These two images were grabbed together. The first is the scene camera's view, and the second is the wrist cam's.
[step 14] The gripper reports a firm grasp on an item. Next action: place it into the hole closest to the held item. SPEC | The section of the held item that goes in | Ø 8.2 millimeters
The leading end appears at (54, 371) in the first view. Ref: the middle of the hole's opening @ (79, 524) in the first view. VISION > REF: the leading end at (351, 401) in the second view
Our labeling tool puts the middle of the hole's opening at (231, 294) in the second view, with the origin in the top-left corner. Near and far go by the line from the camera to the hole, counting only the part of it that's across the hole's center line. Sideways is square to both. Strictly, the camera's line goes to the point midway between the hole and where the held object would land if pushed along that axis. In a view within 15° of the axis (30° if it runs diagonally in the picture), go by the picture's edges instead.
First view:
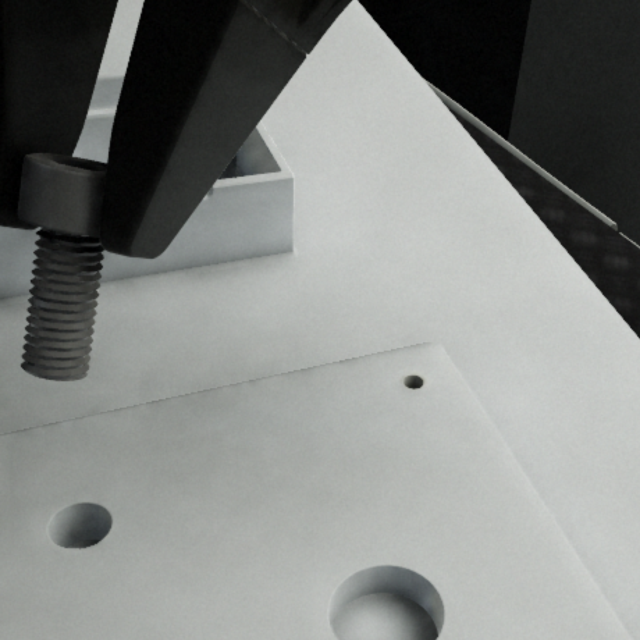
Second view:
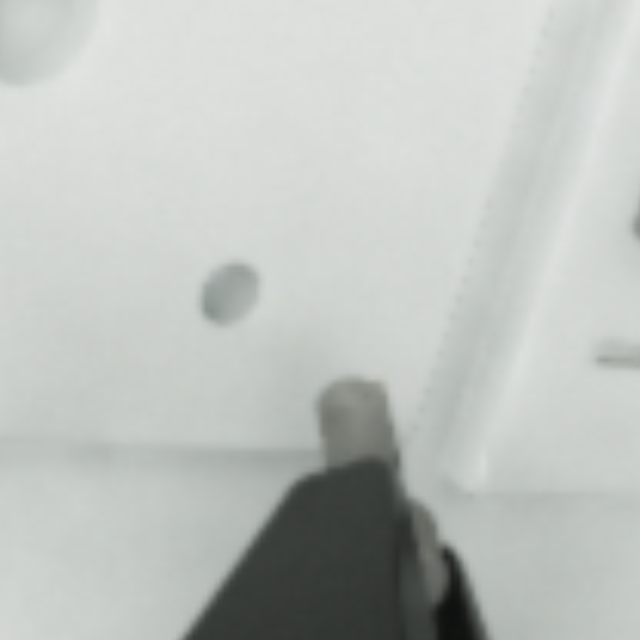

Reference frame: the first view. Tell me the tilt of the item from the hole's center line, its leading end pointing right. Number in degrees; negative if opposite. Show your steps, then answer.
Leading end at (54, 371)
20 mm back along its center line: (73, 225)
If it were straight, that would be at (30, 250)
The difference has a component of 48.1 px right
At about 8.77 px/mm, that's 48.1 / 8.77 = 5.5 mm
Its rear end leans asin(5.5 / 20) = 16° that way, so its leading end points left
Answer: -16
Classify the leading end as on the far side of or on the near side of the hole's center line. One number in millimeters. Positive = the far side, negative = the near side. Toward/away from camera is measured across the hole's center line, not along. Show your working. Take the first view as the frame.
The first view: leading end at (54, 371), hole at (79, 524)
The second view: leading end at (351, 401), hole at (231, 294)
Let g be the gap along the axis, d the offset away from the first view's camera, and s the offset to the right in the first view
s ≈ 0.8 mm
In the first view it looks 20.7 mm out along the axis: 0.64 g + 0.77 d = 20.7
In the second view it looks 0.7 mm across the axis (down is positive): 0.9 d + 0.44 s = 0.7
Solving: g = 31.9 mm, d = 0.4 mm
Answer: 0.4
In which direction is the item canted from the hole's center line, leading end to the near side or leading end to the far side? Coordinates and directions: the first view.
Near side
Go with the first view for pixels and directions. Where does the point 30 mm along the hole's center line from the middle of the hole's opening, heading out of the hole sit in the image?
(50, 384)
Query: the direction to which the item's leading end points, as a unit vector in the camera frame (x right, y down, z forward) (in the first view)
[-0.23, 0.94, 0.24]
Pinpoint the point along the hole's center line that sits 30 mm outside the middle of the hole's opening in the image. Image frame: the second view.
(350, 392)
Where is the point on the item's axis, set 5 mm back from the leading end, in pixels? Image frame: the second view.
(357, 432)
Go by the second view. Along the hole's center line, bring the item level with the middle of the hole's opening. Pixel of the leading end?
(225, 296)
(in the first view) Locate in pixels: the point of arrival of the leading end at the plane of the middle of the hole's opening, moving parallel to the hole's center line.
(84, 521)
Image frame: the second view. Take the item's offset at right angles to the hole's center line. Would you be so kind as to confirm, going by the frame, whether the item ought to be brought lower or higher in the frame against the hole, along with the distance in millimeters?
Higher, 0.7 mm
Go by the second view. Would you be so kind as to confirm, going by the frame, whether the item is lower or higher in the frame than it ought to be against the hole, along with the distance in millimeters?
Lower, 0.7 mm
